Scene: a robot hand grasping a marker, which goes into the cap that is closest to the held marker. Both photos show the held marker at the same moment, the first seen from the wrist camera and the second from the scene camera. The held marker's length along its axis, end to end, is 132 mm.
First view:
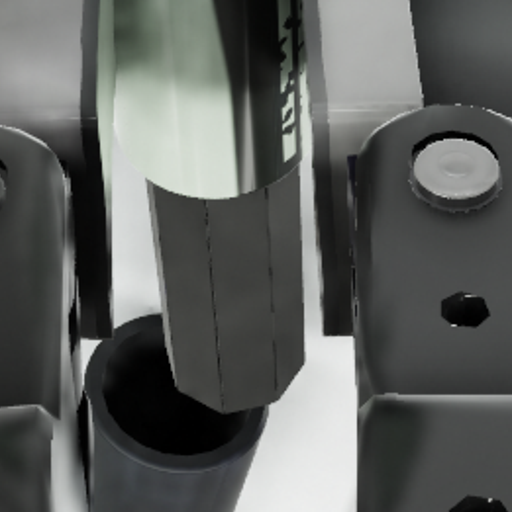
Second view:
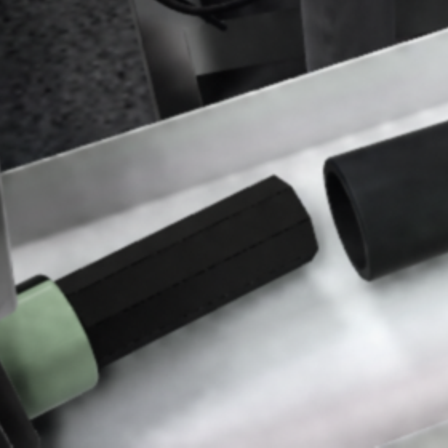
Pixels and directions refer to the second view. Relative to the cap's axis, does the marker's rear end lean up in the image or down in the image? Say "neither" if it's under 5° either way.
down

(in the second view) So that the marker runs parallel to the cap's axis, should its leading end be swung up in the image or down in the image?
down

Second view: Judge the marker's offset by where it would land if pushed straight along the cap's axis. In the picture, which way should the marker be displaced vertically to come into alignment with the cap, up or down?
Down

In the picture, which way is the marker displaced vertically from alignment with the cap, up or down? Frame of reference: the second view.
Up

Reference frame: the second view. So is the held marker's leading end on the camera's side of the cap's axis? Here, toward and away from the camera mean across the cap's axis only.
no

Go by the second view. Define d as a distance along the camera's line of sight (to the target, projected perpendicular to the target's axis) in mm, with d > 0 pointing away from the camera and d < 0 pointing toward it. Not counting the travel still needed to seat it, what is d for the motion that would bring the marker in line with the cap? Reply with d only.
-3.8

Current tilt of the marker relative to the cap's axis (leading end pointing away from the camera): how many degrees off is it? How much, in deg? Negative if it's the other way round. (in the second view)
9

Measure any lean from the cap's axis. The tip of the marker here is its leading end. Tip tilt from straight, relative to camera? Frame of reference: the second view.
9° away from the camera.
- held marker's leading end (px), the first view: (235, 353)
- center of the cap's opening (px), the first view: (177, 388)
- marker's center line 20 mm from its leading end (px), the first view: (226, 234)
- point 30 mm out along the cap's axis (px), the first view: (225, 210)
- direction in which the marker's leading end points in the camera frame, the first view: [0.07, 0.64, 0.77]
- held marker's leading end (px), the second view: (293, 217)
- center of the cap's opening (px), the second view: (346, 220)
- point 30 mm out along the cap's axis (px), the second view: (148, 287)
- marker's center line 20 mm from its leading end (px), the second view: (173, 277)
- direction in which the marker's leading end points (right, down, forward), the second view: [0.82, -0.41, 0.40]
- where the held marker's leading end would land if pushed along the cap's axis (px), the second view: (334, 203)
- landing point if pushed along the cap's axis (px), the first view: (224, 389)

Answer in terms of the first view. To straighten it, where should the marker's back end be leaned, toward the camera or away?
It should be leaned away from the camera.

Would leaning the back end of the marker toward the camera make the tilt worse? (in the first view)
Yes
